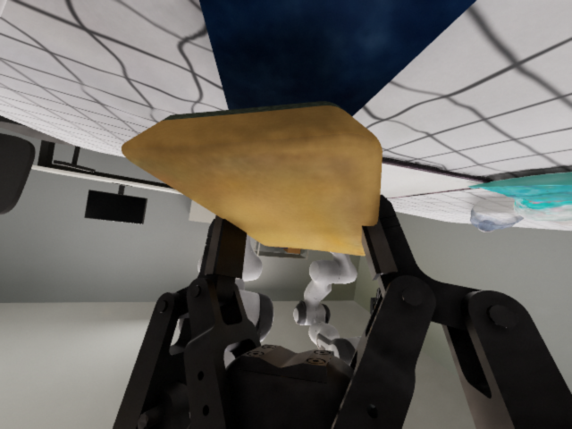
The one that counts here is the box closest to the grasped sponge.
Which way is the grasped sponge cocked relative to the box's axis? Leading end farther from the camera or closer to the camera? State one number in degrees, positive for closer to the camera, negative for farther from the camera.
-21.8

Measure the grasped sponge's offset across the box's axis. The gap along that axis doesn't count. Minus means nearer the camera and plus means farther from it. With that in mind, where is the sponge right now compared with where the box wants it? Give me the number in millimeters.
+14.0 mm

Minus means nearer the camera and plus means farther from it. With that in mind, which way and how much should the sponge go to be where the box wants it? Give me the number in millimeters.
-14.0 mm

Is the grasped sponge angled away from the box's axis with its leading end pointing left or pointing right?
Right

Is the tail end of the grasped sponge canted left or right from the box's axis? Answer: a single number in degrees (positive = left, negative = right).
3.1

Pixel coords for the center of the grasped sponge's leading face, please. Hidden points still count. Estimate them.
[286, 182]

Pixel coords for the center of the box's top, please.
[282, 122]

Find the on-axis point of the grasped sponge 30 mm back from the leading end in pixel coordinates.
[277, 230]

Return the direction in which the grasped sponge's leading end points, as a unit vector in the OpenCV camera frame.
[0.17, -0.91, 0.38]

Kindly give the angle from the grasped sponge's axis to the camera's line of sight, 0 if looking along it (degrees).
57.6°

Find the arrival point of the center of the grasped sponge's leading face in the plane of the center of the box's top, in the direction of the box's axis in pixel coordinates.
[293, 137]
